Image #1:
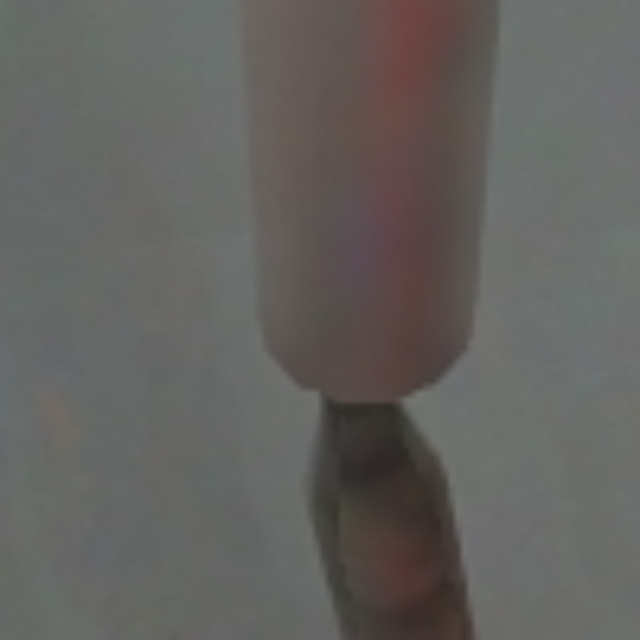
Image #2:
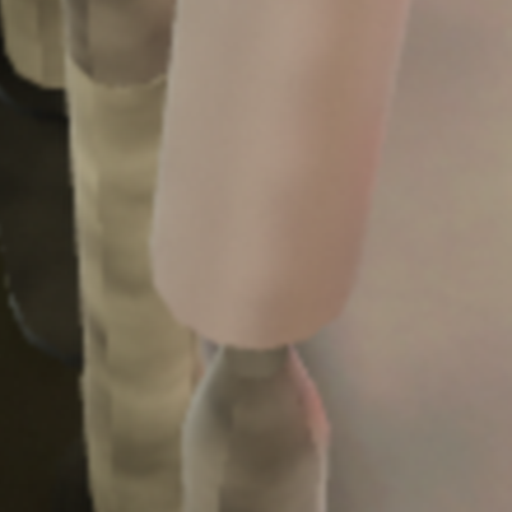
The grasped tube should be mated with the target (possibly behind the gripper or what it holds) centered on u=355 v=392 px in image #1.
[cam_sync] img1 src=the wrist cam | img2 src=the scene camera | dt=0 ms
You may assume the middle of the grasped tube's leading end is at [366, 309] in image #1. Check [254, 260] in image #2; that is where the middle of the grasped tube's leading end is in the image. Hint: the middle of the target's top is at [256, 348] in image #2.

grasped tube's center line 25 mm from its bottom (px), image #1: [368, 68]
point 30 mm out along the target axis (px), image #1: [293, 90]
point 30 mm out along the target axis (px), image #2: [258, 119]
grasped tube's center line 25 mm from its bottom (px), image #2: [291, 16]
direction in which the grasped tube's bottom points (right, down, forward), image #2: [-0.21, 0.59, 0.78]
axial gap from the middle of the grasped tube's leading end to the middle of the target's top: 9.2 mm
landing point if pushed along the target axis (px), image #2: [254, 325]
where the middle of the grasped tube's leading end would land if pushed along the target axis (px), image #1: [381, 390]

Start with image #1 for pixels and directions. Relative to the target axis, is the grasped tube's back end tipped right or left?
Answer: right

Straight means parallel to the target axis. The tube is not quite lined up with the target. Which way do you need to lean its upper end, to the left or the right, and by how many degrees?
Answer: To the left, 5°

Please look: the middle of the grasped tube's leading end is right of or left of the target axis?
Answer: right

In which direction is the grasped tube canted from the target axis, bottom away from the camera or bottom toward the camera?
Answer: away

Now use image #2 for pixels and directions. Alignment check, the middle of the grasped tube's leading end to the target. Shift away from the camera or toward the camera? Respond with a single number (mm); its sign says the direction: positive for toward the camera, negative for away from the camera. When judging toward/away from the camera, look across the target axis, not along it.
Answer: +1.5

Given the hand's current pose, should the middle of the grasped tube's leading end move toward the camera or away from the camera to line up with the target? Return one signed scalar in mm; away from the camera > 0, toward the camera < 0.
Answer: -1.5
